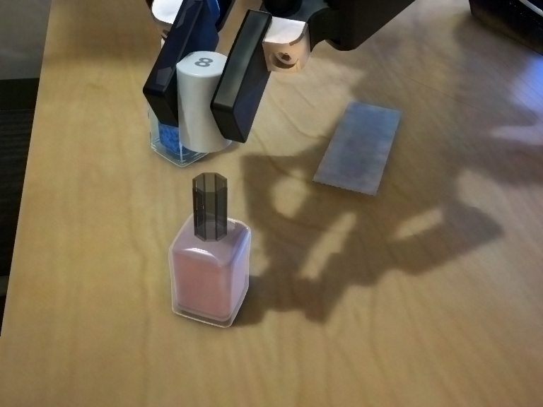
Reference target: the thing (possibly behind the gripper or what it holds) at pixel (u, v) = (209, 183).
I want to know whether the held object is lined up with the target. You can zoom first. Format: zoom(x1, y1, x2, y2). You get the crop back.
zoom(70, 20, 310, 260)
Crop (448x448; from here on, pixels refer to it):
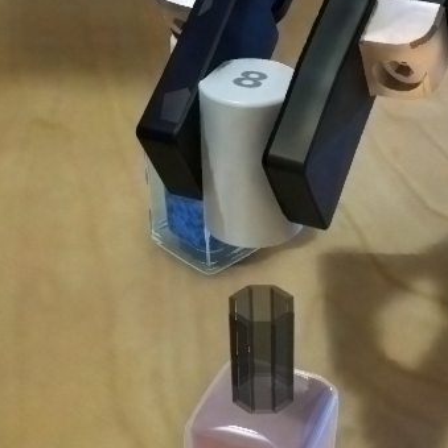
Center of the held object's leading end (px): (254, 220)
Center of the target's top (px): (261, 304)
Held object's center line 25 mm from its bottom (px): (251, 93)
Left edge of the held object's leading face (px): (204, 221)
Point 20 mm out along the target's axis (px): (260, 218)
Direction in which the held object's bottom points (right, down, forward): [-0.05, 0.77, 0.63]
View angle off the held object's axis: 57°
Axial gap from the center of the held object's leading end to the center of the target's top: 21 mm
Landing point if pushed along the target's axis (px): (255, 313)
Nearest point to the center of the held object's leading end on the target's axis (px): (260, 212)
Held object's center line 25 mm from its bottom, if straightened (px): (252, 94)
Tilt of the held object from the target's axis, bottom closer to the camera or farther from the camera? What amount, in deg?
Closer, 1°
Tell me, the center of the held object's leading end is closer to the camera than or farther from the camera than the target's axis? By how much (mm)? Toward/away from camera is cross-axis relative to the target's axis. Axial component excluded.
Closer, 3 mm
